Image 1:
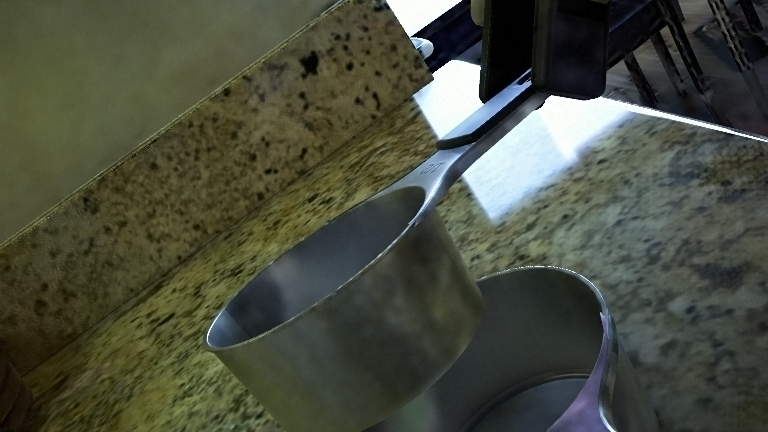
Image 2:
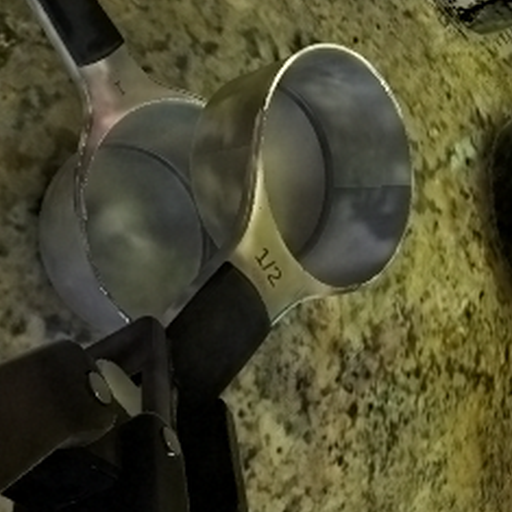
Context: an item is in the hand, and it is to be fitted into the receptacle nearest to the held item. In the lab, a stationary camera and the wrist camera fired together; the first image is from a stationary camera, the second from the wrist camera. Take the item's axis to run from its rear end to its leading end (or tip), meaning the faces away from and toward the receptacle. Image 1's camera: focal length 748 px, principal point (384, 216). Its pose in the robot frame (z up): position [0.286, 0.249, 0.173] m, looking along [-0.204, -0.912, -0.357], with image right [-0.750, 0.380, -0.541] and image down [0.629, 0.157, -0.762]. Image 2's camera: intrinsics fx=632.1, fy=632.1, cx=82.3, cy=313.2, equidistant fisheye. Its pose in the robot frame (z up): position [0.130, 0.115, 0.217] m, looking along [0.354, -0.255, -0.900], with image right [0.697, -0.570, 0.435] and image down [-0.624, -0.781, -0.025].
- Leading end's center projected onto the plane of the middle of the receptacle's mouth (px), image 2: (225, 185)
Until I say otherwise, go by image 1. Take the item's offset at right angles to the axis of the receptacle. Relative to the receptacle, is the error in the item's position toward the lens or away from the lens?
Toward the lens
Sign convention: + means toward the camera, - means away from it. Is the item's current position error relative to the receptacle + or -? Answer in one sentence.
The error is +.
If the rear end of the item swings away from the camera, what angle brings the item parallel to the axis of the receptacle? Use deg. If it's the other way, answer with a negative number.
-8
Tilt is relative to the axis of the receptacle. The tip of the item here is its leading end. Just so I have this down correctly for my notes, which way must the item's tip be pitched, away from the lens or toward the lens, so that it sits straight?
Away
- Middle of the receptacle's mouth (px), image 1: (468, 365)
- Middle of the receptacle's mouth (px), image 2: (196, 219)
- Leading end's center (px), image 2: (265, 173)
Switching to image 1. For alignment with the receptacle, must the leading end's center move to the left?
No
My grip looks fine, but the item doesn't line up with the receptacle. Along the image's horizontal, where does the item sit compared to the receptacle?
To the left of it.
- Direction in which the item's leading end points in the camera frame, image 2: [-0.47, -0.11, 0.88]
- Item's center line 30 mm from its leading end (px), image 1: (324, 275)
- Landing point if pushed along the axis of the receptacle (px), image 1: (425, 411)
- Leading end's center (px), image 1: (385, 360)
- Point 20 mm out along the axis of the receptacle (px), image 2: (234, 210)
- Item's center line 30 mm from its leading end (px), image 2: (336, 167)
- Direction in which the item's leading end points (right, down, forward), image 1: [0.54, 0.81, 0.23]
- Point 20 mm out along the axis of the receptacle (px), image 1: (433, 317)
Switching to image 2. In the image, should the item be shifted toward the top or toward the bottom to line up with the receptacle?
Toward the bottom
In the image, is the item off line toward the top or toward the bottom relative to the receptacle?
Toward the top
